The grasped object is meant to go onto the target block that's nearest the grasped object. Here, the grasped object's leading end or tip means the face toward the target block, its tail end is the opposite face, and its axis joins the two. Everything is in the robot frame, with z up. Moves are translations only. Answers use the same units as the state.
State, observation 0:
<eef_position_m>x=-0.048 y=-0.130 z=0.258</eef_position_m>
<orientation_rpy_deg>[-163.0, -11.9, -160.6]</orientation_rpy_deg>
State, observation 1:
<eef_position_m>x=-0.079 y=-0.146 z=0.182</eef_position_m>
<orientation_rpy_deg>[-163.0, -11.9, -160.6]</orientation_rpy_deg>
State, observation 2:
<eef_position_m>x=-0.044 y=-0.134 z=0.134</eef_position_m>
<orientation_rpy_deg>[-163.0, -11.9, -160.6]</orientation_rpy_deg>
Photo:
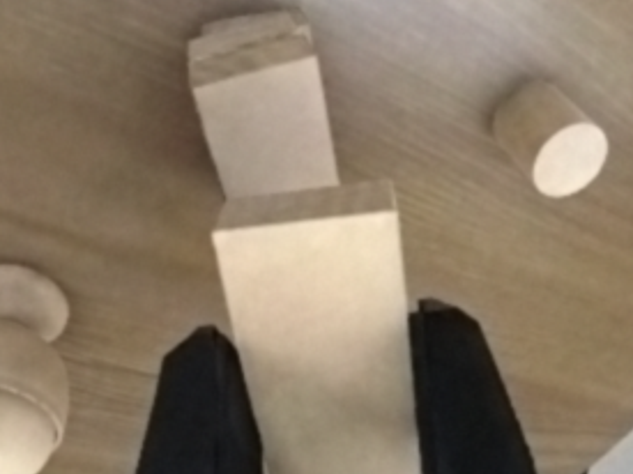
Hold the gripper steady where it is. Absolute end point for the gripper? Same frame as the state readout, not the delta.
x=-0.044 y=-0.134 z=0.134

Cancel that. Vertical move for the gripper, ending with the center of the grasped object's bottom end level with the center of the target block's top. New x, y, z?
x=-0.044 y=-0.134 z=0.085
